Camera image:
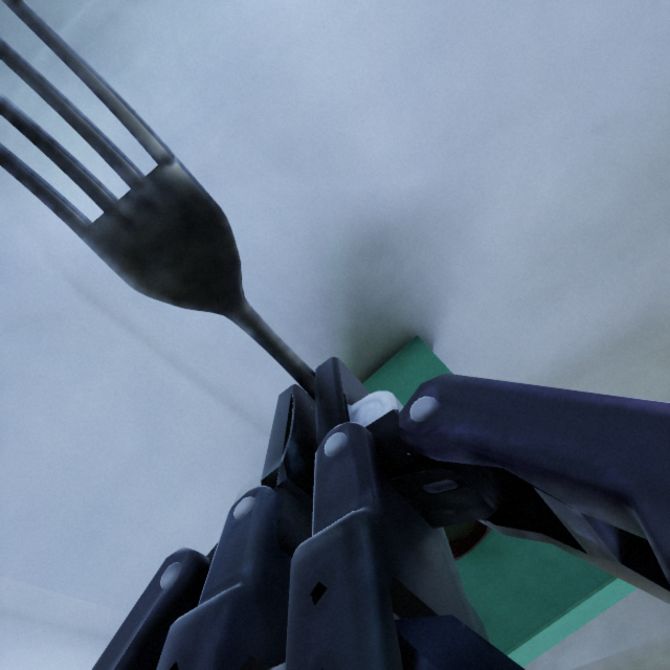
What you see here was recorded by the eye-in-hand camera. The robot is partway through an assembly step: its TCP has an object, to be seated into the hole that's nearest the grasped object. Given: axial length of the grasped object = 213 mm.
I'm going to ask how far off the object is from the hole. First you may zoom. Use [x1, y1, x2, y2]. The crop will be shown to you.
[390, 470, 500, 580]
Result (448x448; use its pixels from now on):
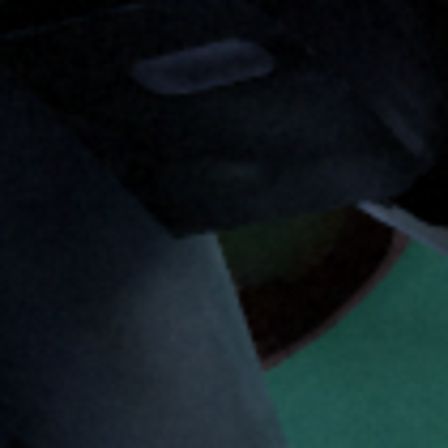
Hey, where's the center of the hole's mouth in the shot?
(298, 293)
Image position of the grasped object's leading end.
(313, 262)
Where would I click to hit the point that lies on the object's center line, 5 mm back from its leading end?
(290, 240)
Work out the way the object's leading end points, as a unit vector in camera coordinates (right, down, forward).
[0.60, 0.66, 0.45]
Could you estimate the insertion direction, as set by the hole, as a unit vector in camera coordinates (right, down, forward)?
[0.63, 0.57, 0.53]
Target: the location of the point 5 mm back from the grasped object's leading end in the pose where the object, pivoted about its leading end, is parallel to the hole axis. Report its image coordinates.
(289, 247)
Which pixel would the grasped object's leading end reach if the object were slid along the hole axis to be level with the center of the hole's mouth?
(317, 265)
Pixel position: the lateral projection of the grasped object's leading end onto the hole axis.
(294, 290)
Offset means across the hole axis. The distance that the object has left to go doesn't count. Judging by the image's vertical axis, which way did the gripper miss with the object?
Up
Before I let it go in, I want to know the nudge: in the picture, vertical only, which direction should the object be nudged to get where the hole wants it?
Down
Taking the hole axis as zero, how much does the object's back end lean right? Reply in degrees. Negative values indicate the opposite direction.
2
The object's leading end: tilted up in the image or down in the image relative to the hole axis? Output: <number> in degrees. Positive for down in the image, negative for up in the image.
7
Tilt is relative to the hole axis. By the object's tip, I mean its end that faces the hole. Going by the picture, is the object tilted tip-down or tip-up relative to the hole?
tip-down
